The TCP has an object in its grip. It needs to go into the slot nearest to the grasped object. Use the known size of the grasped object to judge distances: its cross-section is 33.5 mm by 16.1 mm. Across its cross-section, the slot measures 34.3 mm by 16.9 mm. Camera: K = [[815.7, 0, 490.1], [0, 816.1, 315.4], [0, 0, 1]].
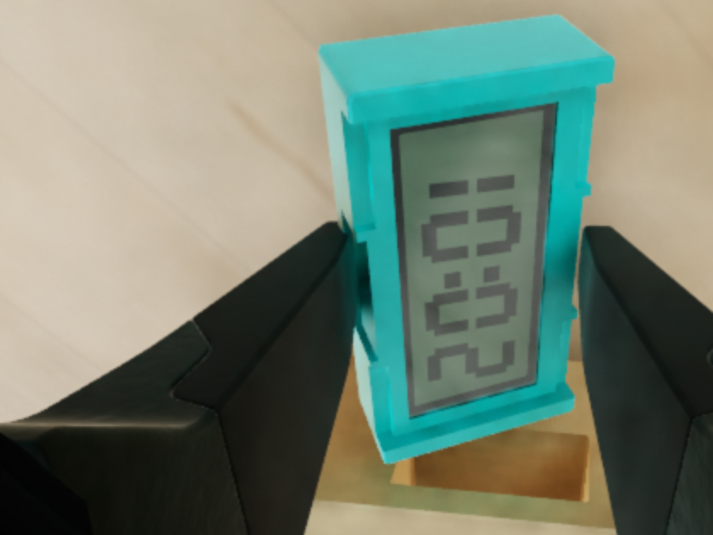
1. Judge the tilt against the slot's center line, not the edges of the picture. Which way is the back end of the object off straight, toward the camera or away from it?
Toward the camera, by 6°.
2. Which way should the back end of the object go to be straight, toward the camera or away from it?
Away from the camera, by 6°.
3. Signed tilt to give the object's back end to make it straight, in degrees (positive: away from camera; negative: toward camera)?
+6°
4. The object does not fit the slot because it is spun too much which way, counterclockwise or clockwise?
counterclockwise
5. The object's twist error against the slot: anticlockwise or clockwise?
The twist error is anticlockwise.
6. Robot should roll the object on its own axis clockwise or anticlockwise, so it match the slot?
clockwise
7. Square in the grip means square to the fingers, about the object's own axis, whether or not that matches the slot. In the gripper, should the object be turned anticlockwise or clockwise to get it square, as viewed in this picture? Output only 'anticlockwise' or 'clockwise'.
clockwise
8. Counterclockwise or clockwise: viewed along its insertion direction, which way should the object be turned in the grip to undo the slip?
It should be turned clockwise in the grip.
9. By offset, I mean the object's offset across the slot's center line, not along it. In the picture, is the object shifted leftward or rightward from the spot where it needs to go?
It's shifted leftward.
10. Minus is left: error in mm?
-5.0 mm
